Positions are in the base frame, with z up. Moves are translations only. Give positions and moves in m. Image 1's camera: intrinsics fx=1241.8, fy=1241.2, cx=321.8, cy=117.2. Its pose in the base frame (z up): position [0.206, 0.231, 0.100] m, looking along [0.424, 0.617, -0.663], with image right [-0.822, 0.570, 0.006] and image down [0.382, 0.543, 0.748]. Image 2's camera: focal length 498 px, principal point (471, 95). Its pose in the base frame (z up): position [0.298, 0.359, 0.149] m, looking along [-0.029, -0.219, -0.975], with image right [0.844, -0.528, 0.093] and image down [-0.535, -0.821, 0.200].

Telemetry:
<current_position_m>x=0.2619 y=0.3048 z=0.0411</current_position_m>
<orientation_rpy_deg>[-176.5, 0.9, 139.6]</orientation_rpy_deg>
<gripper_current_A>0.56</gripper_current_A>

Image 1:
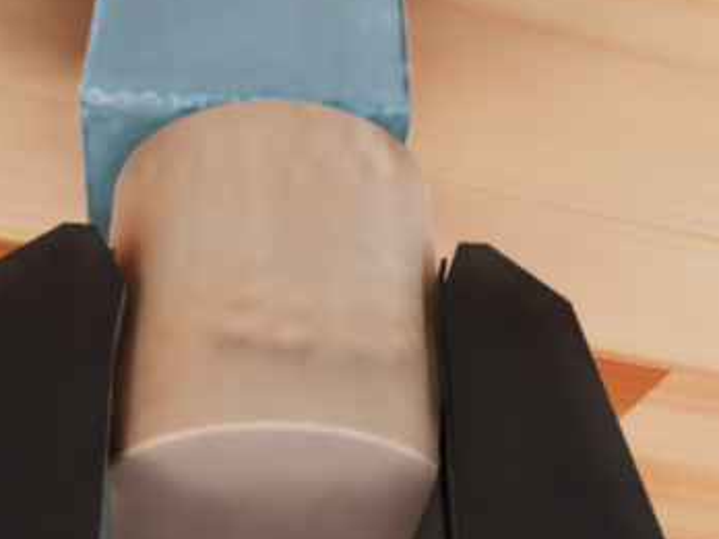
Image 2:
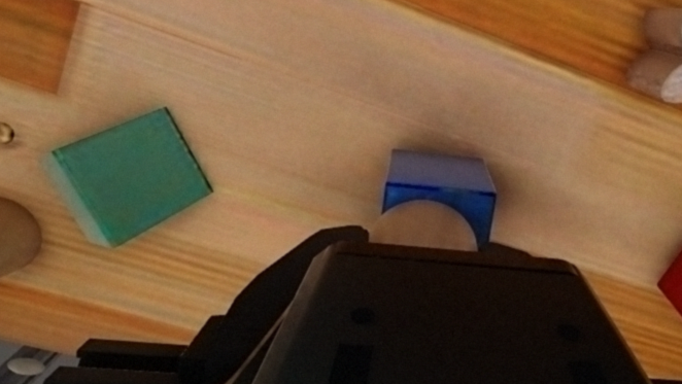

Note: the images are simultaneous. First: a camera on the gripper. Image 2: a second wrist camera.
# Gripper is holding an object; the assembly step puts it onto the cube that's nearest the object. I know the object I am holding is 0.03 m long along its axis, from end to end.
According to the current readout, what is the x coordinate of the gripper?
0.2619
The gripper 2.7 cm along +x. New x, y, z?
x=0.2889 y=0.3048 z=0.0411
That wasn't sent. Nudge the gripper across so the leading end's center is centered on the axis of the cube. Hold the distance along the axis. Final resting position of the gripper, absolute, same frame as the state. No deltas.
x=0.2660 y=0.3049 z=0.0411
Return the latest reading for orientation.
[-176.5, 0.9, 139.6]
